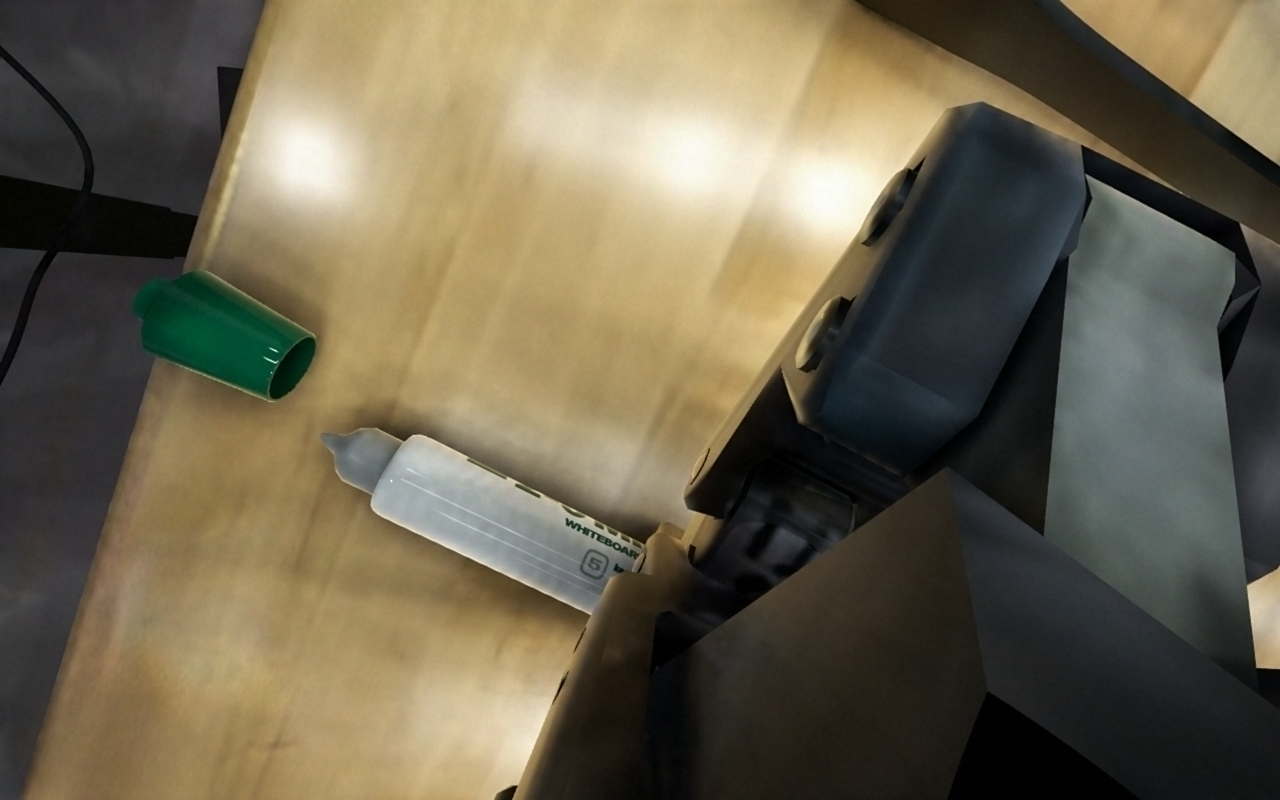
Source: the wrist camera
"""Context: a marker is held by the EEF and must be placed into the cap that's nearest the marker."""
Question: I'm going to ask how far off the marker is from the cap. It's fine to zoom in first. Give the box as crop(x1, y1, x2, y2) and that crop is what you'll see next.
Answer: crop(130, 260, 570, 700)
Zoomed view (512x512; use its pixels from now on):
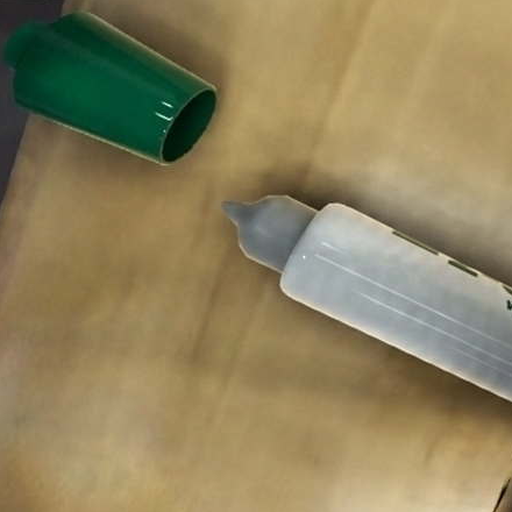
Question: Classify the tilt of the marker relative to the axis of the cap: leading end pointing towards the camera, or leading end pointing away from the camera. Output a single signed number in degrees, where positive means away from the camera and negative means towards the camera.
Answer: +1
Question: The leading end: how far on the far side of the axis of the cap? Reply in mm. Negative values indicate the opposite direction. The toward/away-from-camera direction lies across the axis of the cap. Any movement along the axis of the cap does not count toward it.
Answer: +2.3
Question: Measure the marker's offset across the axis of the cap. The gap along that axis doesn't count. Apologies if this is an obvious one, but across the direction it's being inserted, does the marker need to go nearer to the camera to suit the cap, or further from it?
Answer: nearer
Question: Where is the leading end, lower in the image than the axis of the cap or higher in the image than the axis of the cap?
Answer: Lower
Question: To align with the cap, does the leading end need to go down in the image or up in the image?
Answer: Up
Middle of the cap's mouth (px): (190, 125)
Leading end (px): (222, 204)
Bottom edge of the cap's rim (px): (166, 161)
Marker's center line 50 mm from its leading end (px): (487, 331)
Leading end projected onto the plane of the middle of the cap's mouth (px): (162, 175)
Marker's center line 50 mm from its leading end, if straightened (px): (487, 330)
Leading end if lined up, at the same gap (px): (249, 154)
